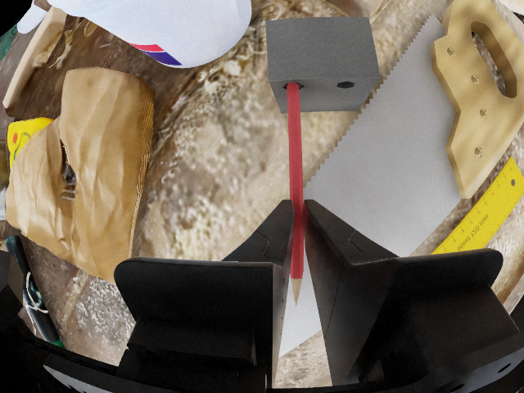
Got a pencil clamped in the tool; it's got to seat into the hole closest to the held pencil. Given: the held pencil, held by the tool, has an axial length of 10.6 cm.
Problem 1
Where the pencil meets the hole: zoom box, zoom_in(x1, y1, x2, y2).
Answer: zoom_in(250, 50, 350, 150)
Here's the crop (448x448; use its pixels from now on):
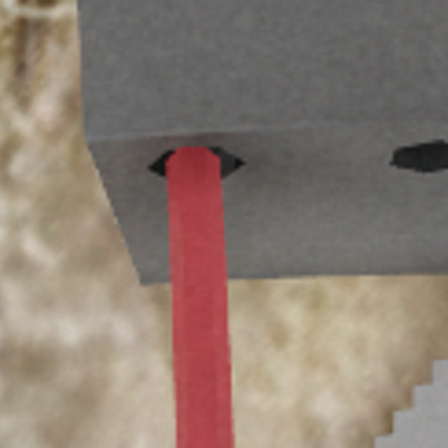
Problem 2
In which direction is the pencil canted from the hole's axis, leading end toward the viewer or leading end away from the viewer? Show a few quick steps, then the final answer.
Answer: If it were straight, the pencil would be seen about 68° from end-on
It's seen about 58° from end-on
Its back end leans 68 - 58 = 10° toward the viewer, so its leading end points away from the viewer
Final answer: away
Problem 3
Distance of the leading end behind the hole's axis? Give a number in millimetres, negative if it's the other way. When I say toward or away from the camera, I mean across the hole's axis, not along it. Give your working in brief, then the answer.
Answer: Leading end at [193, 160], hole at [196, 165]
Gap along the axis ≈ 0.6 mm
Pushed straight in, it lands at [192, 155]
Its miss has a component of 10.4 px toward the viewer
Scale that way ≈ 3.18 px/mm
Offset = 10.4 / 3.18 = 3.3 mm
Final answer: -3.3
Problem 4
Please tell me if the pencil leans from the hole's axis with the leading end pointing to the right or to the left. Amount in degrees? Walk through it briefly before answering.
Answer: Leading end at [193, 160]
30 mm back along its center line: [203, 405]
If it were straight, that would be at [208, 419]
The difference has a component of 4.0 px to the left
At about 9.47 px/mm, that's 4.0 / 9.47 = 0.4 mm
Its back end leans asin(0.4 / 30) = 1° that way, so its leading end points to the right
Final answer: right, 1 deg
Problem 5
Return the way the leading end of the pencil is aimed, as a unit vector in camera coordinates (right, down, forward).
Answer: [0.00, -0.99, 0.15]
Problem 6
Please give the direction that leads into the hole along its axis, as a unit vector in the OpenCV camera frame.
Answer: [-0.04, -1.00, -0.04]
